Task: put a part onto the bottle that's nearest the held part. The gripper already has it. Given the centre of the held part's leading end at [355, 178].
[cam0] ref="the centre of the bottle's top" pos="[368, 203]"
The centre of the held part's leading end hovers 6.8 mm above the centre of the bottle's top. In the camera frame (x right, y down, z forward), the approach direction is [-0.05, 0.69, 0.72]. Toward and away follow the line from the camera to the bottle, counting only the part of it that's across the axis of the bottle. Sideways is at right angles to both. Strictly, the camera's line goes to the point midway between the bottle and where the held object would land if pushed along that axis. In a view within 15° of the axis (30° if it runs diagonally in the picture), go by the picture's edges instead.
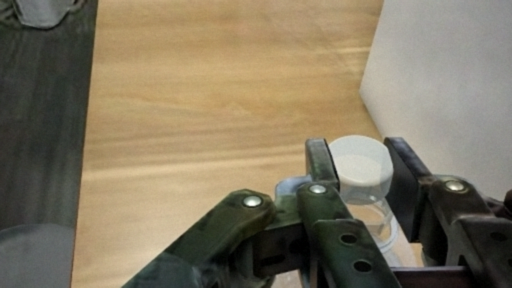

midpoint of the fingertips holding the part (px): [352, 159]
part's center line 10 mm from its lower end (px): [358, 159]
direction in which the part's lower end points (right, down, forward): [0.04, 0.73, 0.68]
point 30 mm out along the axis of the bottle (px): [389, 148]
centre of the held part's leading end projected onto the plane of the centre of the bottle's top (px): [351, 189]
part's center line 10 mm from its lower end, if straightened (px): [361, 160]

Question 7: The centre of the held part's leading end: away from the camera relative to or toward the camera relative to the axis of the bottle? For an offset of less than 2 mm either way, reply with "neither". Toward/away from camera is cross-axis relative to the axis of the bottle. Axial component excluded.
away

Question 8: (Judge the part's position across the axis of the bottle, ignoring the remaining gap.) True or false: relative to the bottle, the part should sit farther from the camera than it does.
False

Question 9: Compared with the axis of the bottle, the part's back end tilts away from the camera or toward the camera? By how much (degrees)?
away, 1°

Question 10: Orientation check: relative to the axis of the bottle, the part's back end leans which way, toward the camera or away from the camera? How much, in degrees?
away, 1°

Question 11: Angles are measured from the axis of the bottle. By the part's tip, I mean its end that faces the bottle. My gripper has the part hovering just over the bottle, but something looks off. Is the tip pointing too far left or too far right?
Too far right.
